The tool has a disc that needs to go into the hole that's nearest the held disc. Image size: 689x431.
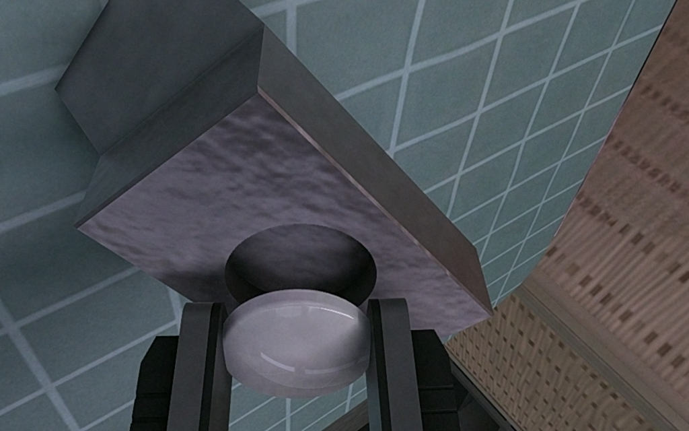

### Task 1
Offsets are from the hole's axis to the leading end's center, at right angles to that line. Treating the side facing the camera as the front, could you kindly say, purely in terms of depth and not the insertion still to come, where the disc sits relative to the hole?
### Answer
Behind it
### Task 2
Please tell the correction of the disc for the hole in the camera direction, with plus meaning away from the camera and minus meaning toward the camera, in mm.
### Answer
-6 mm
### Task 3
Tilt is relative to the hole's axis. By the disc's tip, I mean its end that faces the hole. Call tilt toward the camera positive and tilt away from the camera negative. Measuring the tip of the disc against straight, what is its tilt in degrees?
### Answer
-4°
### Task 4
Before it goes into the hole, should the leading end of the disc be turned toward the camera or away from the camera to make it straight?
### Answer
toward
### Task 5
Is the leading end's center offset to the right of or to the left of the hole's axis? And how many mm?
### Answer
0 mm
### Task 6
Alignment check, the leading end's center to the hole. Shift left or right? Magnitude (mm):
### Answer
0 mm
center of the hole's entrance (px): x=301, y=278
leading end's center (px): x=298, y=321
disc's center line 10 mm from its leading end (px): x=297, y=362
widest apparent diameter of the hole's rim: 152 px
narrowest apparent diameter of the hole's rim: 100 px
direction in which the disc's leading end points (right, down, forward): [-0.04, -0.64, 0.77]
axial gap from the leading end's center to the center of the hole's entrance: 6 mm
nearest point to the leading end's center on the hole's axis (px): x=300, y=303
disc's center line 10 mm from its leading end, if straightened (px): x=297, y=365
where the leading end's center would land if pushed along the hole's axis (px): x=298, y=296
